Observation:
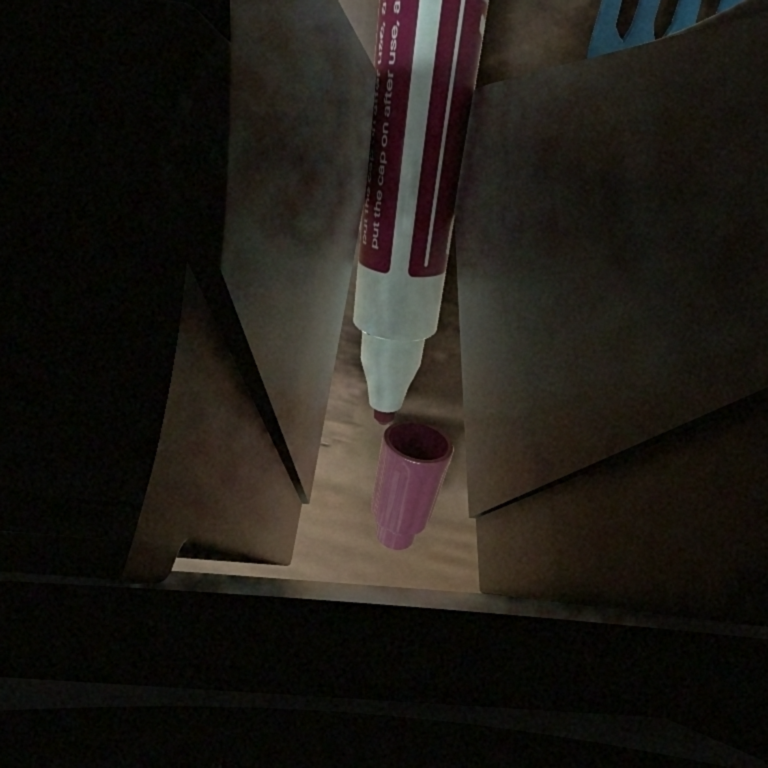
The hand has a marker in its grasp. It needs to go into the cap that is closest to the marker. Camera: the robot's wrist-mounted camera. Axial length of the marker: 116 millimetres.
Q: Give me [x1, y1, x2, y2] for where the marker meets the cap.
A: [270, 220, 530, 480]
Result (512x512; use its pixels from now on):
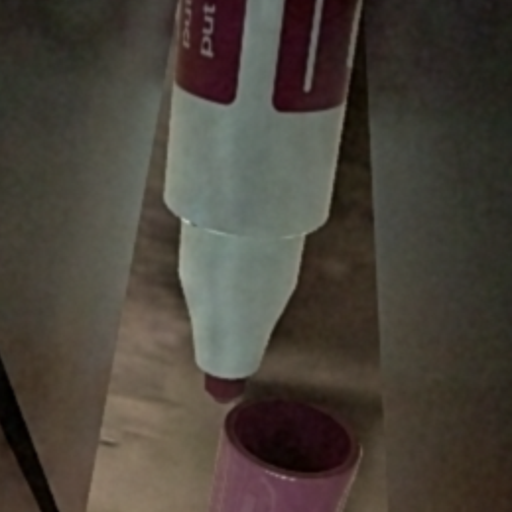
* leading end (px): (222,398)
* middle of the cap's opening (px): (292,434)
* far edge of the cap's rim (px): (298,403)
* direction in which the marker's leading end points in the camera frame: [-0.10, 0.87, 0.48]
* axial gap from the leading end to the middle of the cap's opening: 3.5 mm
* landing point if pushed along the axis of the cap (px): (218,422)
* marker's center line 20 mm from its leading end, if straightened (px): (254,244)

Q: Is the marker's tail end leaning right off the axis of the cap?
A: no

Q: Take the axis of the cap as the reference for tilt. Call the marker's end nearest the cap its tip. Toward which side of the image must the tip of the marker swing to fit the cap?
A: Left

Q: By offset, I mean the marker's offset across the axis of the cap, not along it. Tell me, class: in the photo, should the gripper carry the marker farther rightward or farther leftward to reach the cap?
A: It should carry it farther rightward.
